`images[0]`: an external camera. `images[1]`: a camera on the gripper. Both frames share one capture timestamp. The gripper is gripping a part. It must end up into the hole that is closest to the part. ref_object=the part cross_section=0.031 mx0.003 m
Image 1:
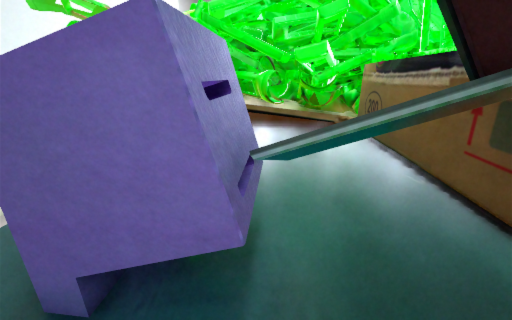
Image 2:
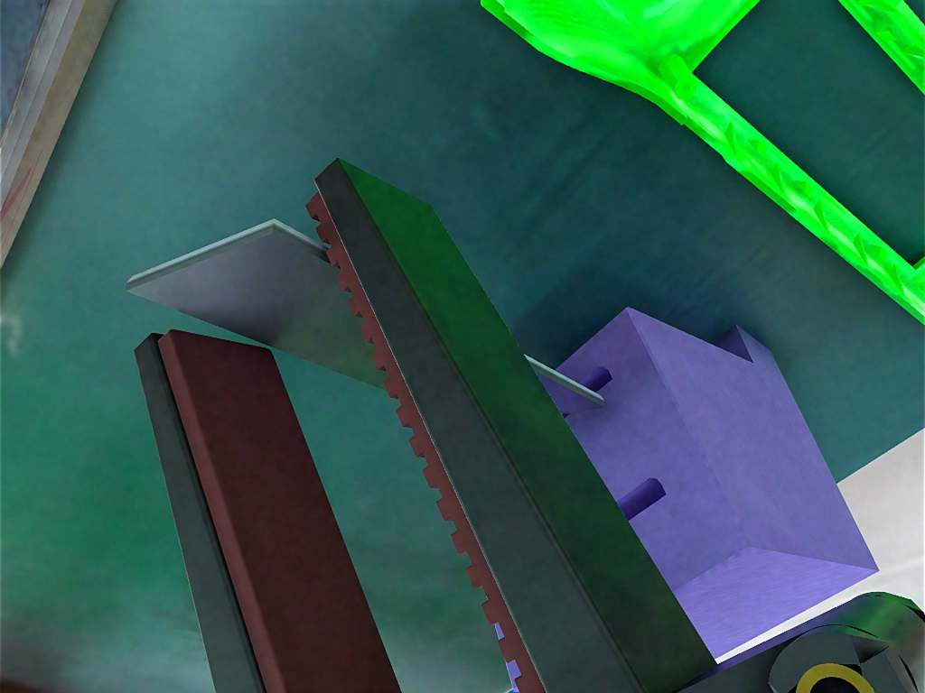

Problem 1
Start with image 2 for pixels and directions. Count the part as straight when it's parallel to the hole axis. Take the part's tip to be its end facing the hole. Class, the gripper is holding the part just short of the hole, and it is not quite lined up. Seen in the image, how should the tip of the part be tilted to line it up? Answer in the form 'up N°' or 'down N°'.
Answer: up 5°

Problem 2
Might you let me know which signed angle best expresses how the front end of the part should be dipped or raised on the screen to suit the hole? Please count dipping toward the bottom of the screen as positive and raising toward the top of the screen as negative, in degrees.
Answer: -5°

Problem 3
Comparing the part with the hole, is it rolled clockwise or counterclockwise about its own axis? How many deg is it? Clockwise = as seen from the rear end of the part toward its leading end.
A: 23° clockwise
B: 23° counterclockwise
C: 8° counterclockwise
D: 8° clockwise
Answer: A

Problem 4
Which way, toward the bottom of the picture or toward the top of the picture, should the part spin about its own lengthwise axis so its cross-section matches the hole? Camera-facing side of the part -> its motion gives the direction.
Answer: Up

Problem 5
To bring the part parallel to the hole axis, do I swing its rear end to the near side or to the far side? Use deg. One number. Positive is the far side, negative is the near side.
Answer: 12

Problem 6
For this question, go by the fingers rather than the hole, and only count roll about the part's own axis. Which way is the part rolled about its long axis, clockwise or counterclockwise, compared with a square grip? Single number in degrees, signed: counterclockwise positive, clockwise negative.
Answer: -23

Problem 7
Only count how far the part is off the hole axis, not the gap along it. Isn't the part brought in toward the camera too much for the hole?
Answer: Yes

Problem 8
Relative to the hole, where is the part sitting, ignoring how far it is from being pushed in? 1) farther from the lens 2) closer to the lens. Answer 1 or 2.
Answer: 2

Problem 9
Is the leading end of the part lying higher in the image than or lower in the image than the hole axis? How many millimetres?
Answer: Lower, 1.1 mm

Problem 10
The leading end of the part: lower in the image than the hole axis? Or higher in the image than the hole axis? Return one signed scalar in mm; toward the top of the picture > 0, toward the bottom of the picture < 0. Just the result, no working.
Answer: -1.1

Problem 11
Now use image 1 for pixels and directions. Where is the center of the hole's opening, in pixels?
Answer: [247, 171]

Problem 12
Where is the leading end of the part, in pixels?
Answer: [270, 157]

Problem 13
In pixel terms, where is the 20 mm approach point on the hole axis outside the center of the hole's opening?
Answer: [303, 157]

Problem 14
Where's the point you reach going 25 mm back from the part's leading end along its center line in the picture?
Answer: [346, 134]

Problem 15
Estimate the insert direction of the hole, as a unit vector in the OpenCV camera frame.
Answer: [-0.95, 0.24, 0.19]

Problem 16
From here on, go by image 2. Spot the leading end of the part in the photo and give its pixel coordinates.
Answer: [541, 411]

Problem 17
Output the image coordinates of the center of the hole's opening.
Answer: [558, 412]

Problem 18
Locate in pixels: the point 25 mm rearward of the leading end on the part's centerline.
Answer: [477, 382]

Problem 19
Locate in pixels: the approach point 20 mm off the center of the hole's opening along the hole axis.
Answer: [496, 393]

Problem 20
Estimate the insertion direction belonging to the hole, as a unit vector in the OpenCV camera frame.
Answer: [0.74, 0.25, 0.62]

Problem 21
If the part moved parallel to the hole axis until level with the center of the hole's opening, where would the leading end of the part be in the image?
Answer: [569, 420]

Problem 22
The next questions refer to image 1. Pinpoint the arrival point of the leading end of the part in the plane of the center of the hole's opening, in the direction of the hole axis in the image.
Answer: [243, 163]

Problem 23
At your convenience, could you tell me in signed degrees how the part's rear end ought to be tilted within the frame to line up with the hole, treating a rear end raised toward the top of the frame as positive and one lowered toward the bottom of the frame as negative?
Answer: -2°

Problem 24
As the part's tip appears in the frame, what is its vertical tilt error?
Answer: Tip tilted down

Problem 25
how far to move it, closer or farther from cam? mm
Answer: farther, 3.1 mm

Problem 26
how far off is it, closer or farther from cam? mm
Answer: closer, 3.1 mm
